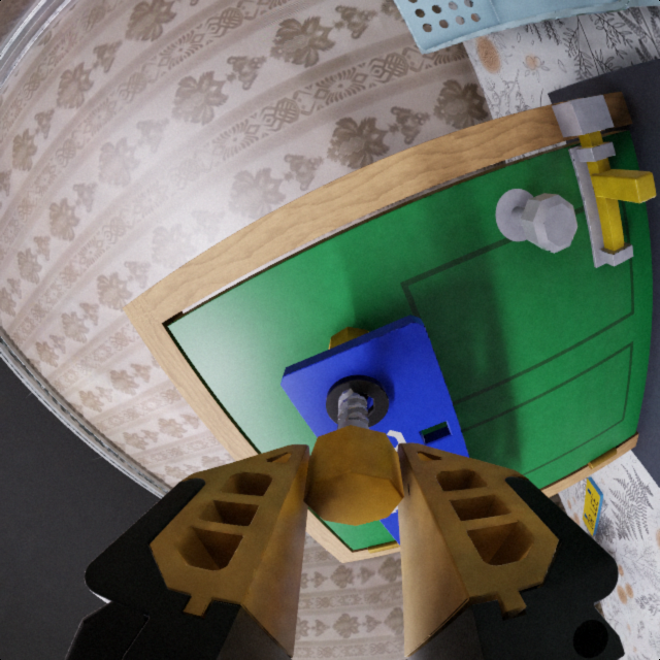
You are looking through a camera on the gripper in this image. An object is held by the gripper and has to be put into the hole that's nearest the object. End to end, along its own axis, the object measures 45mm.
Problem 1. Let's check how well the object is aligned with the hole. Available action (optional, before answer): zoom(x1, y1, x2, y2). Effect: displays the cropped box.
zoom(270, 320, 440, 490)
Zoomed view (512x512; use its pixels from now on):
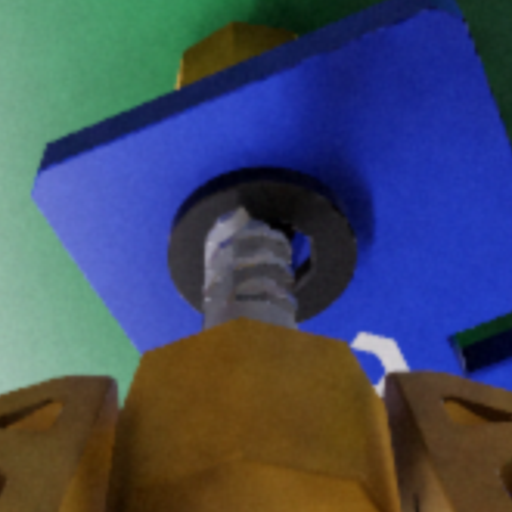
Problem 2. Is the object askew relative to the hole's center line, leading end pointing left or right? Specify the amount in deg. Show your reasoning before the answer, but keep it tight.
Leading end at (248, 237)
30 mm back along its center line: (250, 423)
If it were straight, that would be at (253, 423)
The difference has a component of 3.2 px left
At about 10.52 px/mm, that's 3.2 / 10.52 = 0.3 mm
Its rear end leans asin(0.3 / 30) = 1° that way, so its leading end points right
Answer: 1° right
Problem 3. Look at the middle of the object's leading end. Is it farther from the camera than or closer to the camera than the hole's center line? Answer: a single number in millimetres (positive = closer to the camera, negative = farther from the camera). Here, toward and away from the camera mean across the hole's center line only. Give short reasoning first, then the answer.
Leading end at (248, 237), hole at (262, 261)
Gap along the axis ≈ 2.6 mm
Pushed straight in, it lands at (247, 224)
Its miss has a component of 37.5 px closer to the camera
Scale that way ≈ 6.38 px/mm
Offset = 37.5 / 6.38 = 5.9 mm
Answer: 5.9
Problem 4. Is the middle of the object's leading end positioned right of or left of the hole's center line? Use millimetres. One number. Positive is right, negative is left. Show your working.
Leading end at (248, 237), hole at (262, 261)
Gap along the axis ≈ 2.6 mm
Pushed straight in, it lands at (247, 224)
Its miss has a component of 13.0 px left
Scale that way ≈ 8.09 px/mm
Offset = 13.0 / 8.09 = 1.6 mm
Answer: -1.6
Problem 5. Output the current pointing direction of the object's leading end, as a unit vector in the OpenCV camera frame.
[0.05, -0.42, 0.91]
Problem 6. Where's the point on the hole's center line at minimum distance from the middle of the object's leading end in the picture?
(263, 274)
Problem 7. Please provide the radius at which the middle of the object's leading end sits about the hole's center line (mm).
6.1
